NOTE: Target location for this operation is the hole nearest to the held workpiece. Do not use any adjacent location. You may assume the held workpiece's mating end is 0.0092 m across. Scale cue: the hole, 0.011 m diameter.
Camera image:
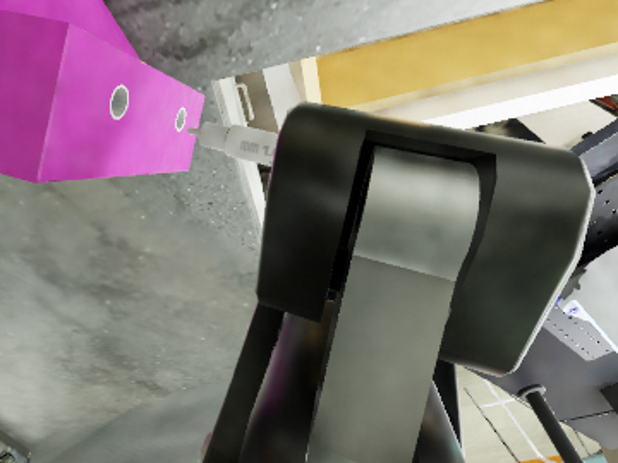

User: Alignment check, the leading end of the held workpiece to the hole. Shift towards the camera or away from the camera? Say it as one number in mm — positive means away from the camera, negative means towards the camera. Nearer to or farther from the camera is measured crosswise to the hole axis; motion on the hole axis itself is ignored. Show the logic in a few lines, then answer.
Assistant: Leading end at [187, 130], hole at [119, 102]
Gap along the axis ≈ 24.8 mm
Pushed straight in, it lands at [127, 116]
Its miss has a component of 10.9 px away from the camera
Scale that way ≈ 1.3 px/mm
Offset = 10.9 / 1.3 = 8.4 mm
Final answer: -8.4
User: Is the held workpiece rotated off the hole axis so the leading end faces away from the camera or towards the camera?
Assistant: Away
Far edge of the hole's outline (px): [126, 104]
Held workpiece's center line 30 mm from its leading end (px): [262, 147]
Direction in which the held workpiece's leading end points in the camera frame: [-0.94, -0.23, 0.25]
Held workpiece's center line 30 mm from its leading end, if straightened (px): [264, 147]
